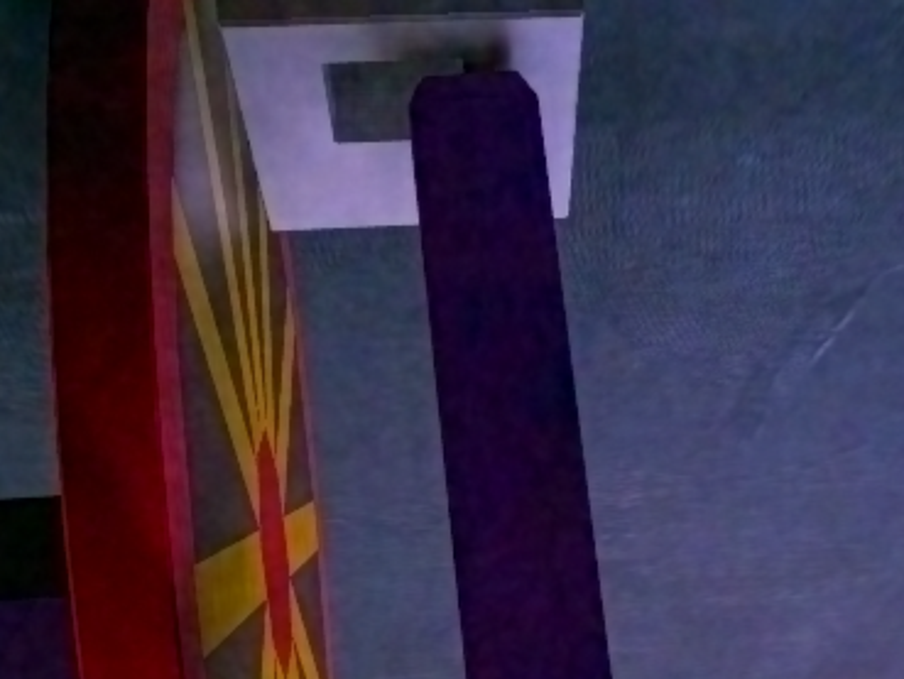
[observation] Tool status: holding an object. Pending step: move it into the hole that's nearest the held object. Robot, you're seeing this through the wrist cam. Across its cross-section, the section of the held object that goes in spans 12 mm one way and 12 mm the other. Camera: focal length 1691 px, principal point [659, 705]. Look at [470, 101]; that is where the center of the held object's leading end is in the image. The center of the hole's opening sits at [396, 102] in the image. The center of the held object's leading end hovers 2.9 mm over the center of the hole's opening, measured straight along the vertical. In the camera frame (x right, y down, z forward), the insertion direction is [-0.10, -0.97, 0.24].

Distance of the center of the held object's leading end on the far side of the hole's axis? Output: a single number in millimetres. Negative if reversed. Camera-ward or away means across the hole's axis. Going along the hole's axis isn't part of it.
-3.9

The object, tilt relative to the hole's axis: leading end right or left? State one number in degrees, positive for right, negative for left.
-1

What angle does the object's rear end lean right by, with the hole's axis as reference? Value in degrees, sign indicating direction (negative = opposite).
1

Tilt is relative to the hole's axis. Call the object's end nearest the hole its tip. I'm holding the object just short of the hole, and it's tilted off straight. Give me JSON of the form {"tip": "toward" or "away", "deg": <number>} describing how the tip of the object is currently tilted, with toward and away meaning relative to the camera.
{"tip": "away", "deg": 2}

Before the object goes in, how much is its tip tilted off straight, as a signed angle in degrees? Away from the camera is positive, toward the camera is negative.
+2°

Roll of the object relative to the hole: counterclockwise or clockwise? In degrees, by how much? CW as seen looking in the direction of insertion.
1° counterclockwise

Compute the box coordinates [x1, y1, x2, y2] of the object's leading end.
[413, 63, 524, 137]

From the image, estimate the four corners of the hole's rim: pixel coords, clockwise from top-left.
[321, 63], [463, 58], [465, 138], [334, 143]

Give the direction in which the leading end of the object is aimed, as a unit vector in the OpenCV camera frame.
[-0.13, -0.96, 0.27]

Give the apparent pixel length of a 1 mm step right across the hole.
10.3

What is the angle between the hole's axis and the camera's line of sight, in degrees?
56

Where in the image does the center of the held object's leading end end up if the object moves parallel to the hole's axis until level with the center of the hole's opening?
[468, 74]
